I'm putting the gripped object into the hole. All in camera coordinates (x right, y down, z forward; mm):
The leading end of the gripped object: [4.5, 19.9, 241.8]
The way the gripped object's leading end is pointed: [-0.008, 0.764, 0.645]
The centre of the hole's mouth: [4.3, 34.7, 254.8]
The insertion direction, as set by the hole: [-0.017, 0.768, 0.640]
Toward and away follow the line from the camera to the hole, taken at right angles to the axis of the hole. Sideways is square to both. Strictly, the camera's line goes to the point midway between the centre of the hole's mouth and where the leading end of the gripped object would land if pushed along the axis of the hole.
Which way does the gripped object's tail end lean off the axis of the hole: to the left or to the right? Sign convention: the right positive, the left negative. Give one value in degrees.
-1

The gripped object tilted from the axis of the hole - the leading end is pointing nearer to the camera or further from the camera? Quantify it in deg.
0°

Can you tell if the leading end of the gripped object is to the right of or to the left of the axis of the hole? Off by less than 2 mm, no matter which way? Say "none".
none
